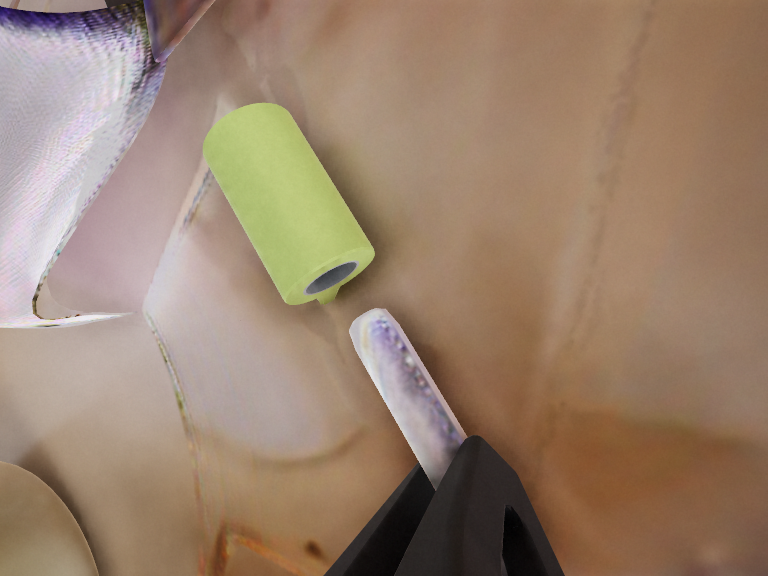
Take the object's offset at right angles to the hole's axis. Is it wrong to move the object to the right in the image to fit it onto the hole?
Yes
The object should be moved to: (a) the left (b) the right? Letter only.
a
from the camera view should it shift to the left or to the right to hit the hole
to the left
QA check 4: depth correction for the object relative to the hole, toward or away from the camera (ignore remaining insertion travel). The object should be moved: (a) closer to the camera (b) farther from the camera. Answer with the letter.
a
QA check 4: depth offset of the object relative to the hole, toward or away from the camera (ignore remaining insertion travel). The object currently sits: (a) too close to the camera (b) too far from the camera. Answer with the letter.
b
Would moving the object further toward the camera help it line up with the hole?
Yes
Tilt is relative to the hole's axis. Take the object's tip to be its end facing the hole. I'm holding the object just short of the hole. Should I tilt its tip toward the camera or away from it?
Toward the camera.
